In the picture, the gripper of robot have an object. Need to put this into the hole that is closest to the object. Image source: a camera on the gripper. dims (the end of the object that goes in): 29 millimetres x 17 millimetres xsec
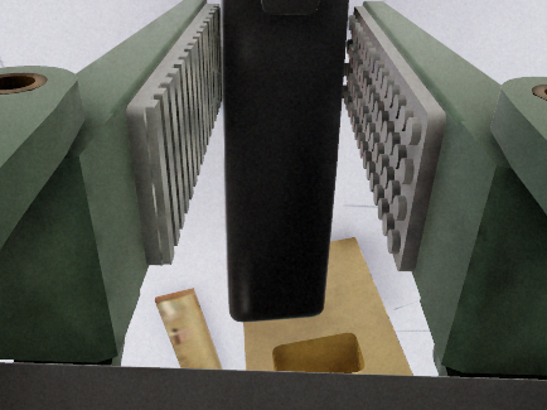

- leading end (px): x=274, y=302
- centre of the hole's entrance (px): x=317, y=357
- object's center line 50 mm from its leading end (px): x=278, y=158
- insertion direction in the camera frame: [0.18, 0.85, 0.49]
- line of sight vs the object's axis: 48°
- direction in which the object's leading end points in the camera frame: [-0.01, 0.85, 0.52]
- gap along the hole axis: 25.4 mm
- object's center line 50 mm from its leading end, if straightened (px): x=242, y=159
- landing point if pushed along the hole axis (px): x=287, y=360
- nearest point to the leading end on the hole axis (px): x=306, y=300

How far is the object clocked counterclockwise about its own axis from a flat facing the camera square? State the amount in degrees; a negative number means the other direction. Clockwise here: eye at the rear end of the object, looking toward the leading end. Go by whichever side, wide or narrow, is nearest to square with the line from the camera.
9

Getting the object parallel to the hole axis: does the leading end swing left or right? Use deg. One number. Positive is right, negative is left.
11

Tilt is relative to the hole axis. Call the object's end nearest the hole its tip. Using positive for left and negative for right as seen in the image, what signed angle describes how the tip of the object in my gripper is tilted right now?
11°

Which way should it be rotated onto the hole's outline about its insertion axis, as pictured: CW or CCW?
CW

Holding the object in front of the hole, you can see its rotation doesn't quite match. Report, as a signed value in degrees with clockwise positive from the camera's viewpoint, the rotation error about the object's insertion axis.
-2 degrees

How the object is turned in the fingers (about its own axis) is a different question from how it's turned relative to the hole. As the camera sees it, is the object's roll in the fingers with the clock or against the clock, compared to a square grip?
against the clock

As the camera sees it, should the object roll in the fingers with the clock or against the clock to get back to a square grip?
with the clock

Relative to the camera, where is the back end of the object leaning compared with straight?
Toward the camera
